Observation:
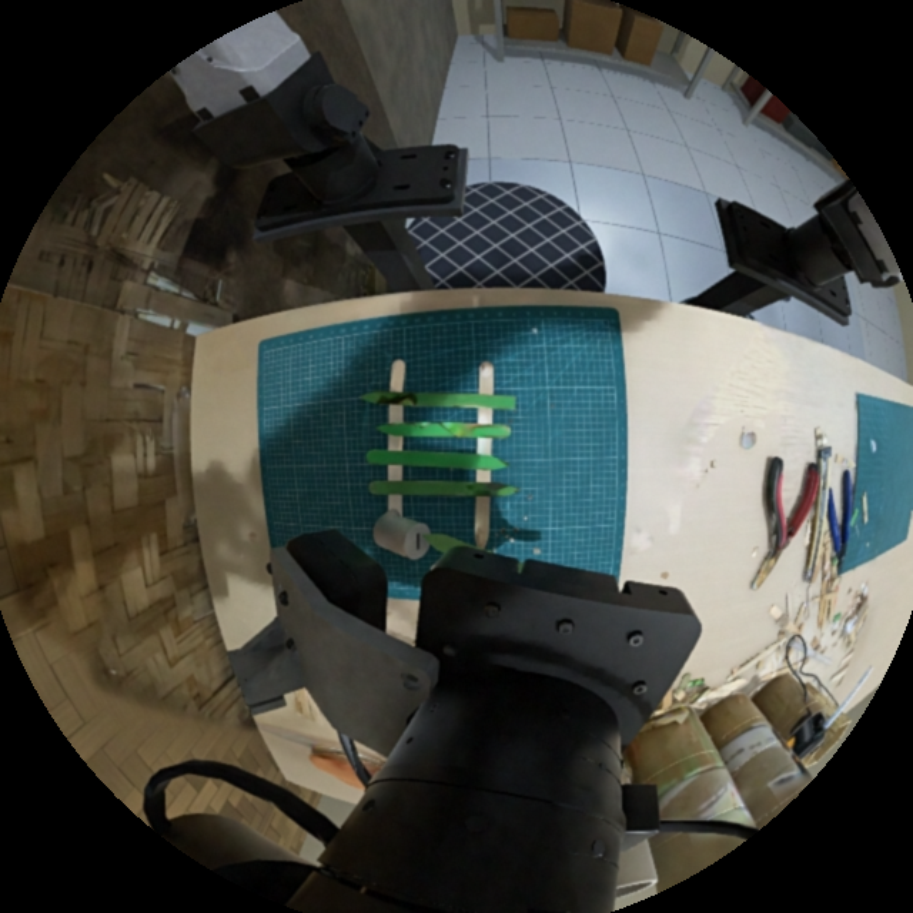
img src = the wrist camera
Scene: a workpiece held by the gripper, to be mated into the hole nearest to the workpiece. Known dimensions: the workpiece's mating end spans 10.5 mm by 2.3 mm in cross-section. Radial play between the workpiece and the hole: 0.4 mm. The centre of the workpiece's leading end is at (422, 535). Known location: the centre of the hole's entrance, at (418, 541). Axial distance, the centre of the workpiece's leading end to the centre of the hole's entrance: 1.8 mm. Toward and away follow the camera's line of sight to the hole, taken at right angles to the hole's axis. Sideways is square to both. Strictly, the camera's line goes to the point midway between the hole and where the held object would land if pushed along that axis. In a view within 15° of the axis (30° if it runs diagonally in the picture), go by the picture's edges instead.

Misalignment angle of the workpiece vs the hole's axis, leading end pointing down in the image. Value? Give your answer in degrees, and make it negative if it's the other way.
-3.6
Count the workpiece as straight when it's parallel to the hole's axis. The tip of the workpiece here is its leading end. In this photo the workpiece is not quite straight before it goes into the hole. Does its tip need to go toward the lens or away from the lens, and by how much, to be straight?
Away from the lens, 9.9°
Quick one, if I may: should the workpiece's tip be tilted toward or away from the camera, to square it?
Away
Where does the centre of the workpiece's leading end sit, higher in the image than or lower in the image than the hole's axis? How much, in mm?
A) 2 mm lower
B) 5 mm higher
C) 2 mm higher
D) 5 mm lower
B
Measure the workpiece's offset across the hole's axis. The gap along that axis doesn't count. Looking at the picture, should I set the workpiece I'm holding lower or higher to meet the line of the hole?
lower
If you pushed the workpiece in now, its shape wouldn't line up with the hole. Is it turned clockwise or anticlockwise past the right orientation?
It's turned clockwise past it.
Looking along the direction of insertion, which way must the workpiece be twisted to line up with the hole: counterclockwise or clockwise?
counterclockwise
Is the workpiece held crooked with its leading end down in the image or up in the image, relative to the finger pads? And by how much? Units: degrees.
down, 0.2°
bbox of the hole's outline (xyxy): [416, 532, 419, 550]
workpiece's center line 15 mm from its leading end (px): (442, 543)
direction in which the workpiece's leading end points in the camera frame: [-0.84, -0.20, 0.50]
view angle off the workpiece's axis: 58.4°
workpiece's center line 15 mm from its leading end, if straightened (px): (440, 540)
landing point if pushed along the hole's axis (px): (420, 534)
